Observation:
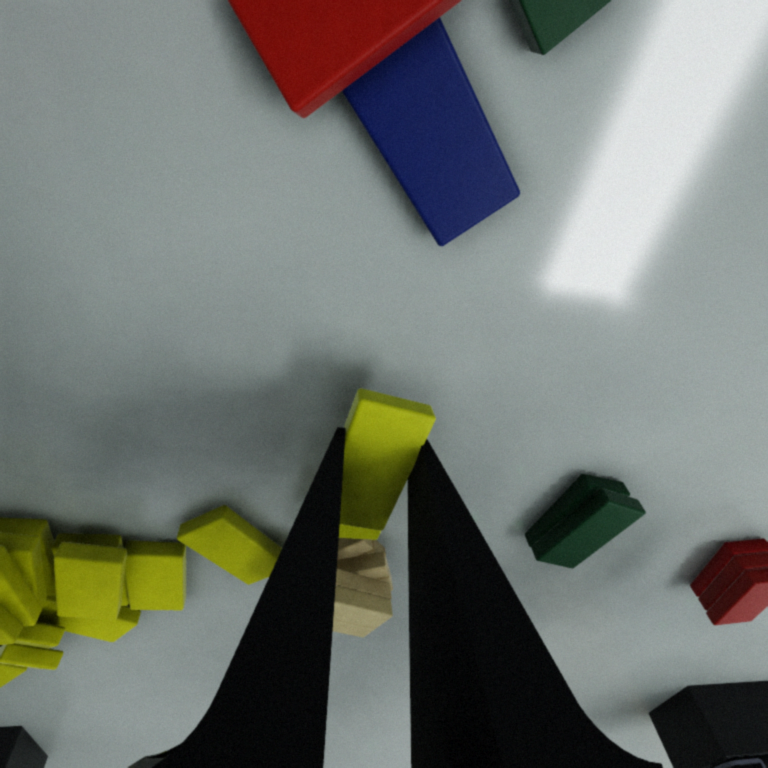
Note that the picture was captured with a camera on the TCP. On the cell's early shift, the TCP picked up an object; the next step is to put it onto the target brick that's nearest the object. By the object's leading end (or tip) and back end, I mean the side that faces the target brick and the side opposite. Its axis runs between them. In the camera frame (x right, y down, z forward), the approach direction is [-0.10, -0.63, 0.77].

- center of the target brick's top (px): (362, 503)
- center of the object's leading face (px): (370, 456)
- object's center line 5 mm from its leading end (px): (372, 467)
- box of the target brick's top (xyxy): [319, 457, 412, 541]
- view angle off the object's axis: 39 degrees
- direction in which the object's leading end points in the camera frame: [-0.13, -0.49, 0.86]
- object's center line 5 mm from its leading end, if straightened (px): (371, 469)
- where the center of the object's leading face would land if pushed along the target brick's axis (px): (368, 442)
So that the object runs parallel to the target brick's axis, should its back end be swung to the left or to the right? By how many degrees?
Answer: left, 2 degrees
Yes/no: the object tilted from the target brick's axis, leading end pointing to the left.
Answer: yes
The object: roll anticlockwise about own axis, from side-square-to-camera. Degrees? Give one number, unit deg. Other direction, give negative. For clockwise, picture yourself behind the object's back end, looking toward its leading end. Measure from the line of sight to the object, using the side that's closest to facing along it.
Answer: -26
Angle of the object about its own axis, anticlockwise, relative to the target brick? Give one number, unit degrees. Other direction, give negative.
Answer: -6
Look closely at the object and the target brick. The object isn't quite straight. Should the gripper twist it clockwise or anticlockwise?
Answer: anticlockwise
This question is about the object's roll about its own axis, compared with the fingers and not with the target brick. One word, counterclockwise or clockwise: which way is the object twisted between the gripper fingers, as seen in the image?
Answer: clockwise
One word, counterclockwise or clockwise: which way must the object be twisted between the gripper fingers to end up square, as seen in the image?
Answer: counterclockwise
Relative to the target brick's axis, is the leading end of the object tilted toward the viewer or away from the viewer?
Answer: away
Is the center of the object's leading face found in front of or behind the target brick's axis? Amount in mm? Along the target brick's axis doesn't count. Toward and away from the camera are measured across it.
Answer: in front, 29 mm
